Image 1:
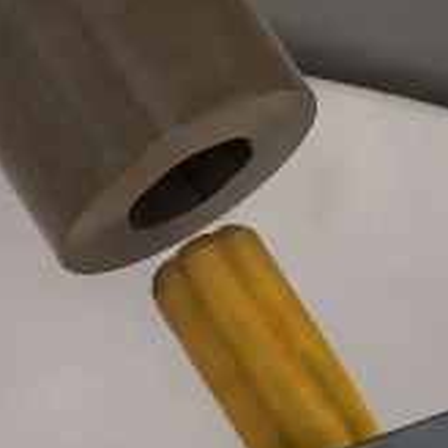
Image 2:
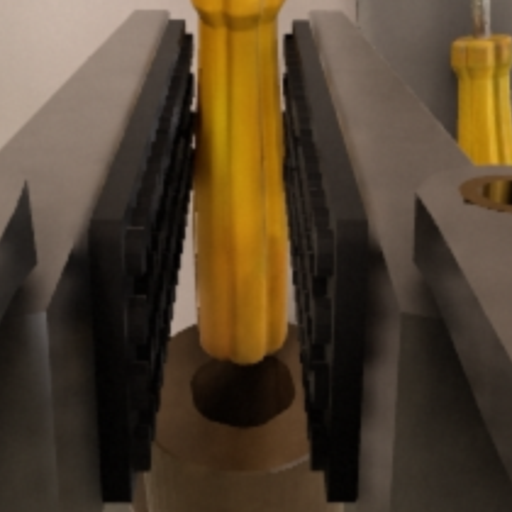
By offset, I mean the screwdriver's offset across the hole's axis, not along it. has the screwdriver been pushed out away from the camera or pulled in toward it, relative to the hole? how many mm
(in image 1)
pushed out away from the camera, 0.9 mm
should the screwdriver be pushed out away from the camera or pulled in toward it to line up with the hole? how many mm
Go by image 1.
pulled in toward the camera, 0.9 mm
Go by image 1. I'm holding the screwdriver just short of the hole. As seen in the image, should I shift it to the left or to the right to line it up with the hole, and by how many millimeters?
To the right, 3.4 mm
